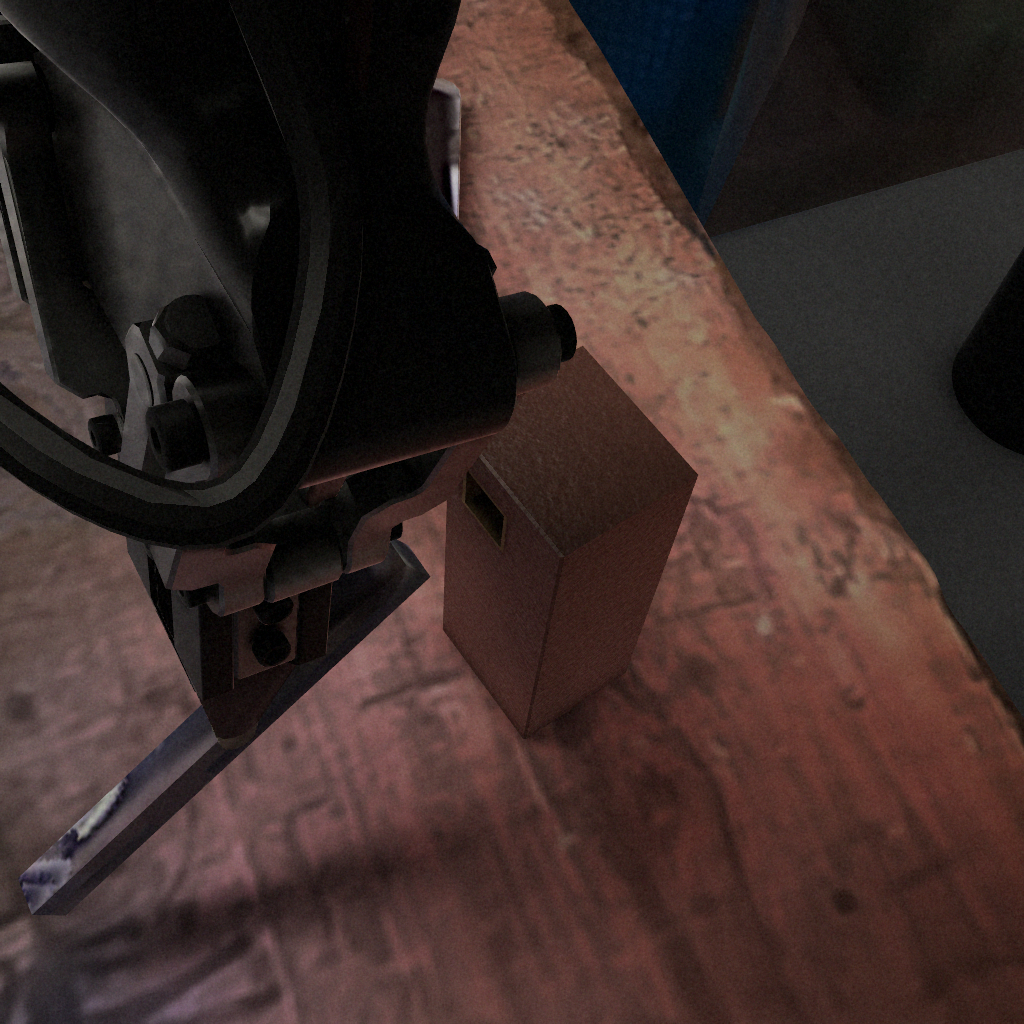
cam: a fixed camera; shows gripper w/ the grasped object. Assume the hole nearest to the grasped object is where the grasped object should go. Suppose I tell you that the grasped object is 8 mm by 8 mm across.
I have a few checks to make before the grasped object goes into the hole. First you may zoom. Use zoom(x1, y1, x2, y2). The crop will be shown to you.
zoom(340, 410, 610, 680)
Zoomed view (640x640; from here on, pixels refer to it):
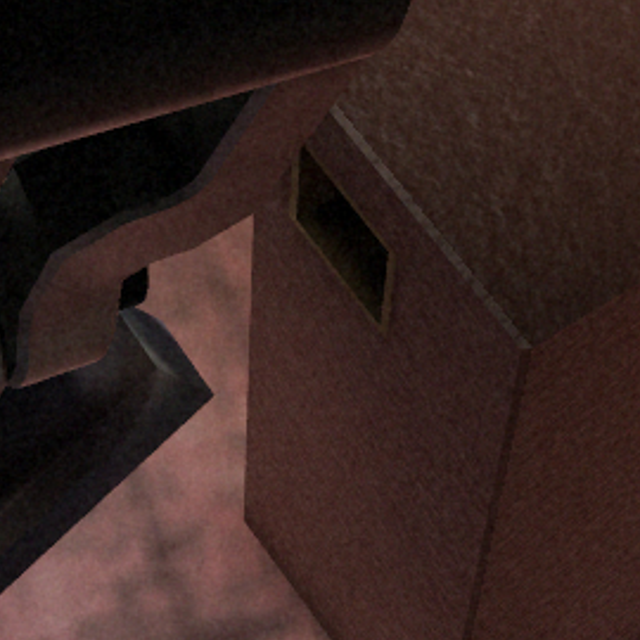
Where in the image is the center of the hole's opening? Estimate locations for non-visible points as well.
[340, 235]
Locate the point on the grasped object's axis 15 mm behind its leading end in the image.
[15, 478]
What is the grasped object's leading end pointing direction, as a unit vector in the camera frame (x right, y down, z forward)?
[0.72, -0.67, -0.16]
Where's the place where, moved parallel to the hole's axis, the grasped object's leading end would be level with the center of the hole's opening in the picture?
[342, 237]
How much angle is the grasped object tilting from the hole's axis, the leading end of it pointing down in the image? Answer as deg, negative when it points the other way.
-13
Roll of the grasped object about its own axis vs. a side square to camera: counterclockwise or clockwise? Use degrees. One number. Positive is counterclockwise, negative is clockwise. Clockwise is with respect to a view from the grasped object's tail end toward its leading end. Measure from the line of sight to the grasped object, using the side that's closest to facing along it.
33
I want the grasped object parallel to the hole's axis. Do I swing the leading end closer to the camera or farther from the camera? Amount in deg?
Farther, 29°
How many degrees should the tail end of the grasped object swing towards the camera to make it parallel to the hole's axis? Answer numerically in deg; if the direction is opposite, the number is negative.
29
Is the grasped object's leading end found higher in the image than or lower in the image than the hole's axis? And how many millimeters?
Lower, 0.2 mm
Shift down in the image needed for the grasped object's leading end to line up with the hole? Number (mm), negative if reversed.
-0.2
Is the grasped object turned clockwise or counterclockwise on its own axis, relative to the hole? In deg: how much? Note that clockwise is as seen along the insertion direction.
Counterclockwise, 9°
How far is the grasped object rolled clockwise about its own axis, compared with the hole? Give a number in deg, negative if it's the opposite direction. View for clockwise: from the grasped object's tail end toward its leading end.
-9
